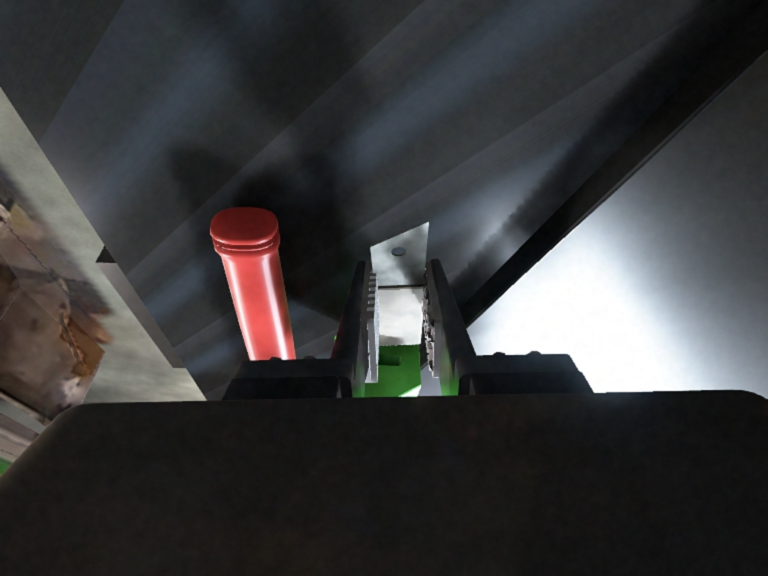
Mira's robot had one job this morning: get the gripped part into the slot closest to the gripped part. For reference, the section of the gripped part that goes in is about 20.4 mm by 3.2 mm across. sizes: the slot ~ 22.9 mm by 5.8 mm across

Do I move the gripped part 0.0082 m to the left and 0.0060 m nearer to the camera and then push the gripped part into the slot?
No. Tilt the gripped part's rear end 5.0° to the right and 5.6° further from the camera, pivoting on its leading end. Then make that move, and slide it straight in.
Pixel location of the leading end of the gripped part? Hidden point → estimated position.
(398, 343)
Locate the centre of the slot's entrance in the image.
(377, 359)
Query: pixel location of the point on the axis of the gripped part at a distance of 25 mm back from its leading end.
(399, 318)
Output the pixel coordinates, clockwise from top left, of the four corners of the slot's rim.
(353, 353), (401, 355), (401, 366), (352, 364)
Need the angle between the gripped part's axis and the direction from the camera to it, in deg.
24.8°
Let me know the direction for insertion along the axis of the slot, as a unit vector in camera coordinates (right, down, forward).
[-0.10, 0.60, 0.80]
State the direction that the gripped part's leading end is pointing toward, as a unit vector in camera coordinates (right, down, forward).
[0.01, 0.53, 0.85]
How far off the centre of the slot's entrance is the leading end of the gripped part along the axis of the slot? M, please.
0.0084 m
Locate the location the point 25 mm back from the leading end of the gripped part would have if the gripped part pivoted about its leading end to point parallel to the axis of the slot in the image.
(405, 314)
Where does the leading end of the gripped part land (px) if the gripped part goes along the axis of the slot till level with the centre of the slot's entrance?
(396, 352)
